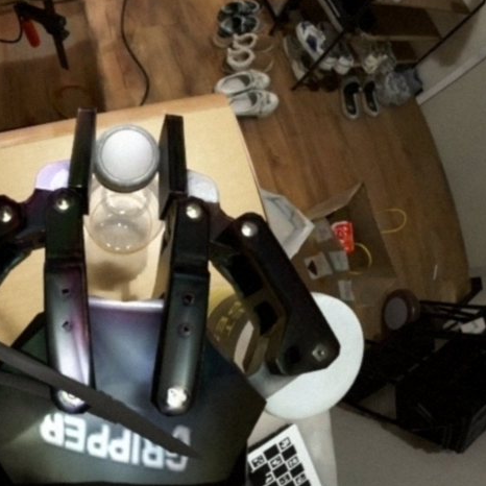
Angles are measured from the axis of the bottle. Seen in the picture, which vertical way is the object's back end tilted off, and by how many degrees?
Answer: Down, 8°
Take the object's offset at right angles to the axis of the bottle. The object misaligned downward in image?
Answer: No
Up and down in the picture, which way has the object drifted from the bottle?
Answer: Up
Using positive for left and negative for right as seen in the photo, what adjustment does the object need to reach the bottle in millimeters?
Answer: -3.0 mm
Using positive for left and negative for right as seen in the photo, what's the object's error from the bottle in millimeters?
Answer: +3.0 mm
